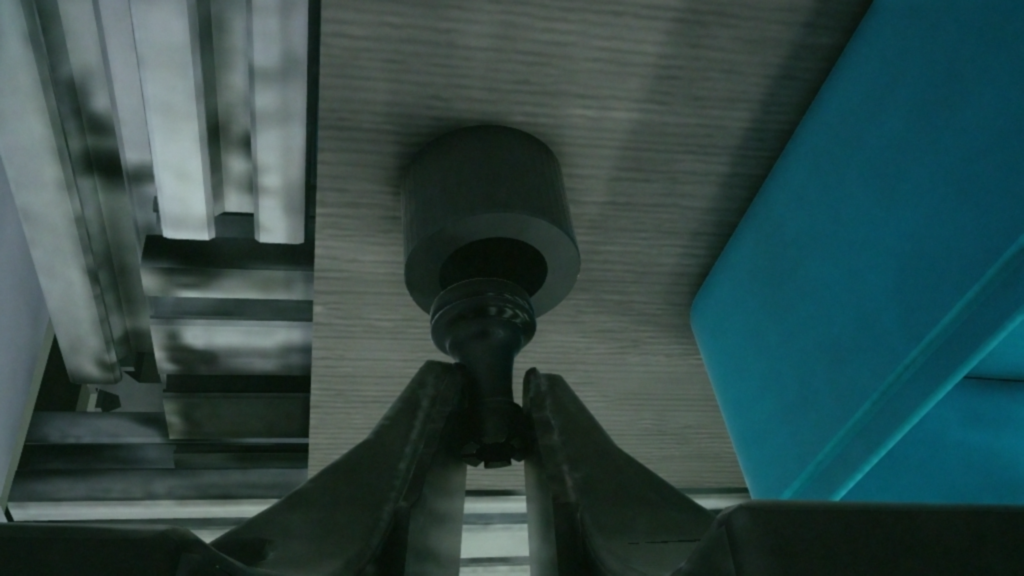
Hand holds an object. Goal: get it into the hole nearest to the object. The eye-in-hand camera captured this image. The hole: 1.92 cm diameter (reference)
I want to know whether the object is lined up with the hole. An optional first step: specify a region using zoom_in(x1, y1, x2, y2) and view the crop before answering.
zoom_in(250, 120, 640, 510)
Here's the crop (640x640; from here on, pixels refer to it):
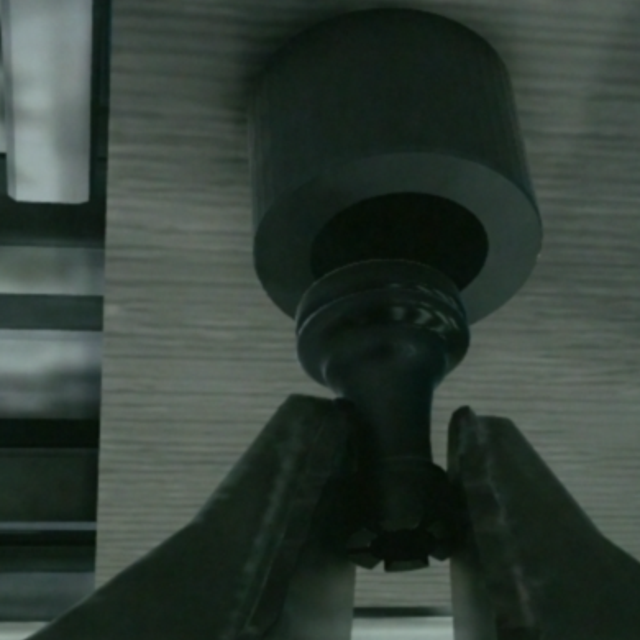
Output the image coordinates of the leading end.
(379, 308)
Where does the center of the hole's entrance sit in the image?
(399, 255)
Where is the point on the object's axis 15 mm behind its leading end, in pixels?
(392, 432)
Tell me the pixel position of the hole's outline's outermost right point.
(488, 244)
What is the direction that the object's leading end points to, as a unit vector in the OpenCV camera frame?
[-0.10, -0.80, 0.60]
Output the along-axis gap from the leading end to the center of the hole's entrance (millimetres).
7.7 mm
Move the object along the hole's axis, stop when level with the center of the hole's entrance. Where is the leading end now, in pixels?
(373, 252)
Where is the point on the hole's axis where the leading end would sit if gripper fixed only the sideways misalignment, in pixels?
(406, 310)
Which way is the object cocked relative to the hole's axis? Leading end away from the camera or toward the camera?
toward
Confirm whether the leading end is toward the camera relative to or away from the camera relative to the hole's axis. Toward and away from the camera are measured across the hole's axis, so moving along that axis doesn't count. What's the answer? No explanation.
toward
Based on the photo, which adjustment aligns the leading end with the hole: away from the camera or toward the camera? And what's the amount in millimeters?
away, 0.9 mm
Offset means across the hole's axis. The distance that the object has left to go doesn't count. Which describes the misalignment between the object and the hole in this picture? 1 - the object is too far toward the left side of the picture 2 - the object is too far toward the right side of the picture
1
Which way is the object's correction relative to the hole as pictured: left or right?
Right
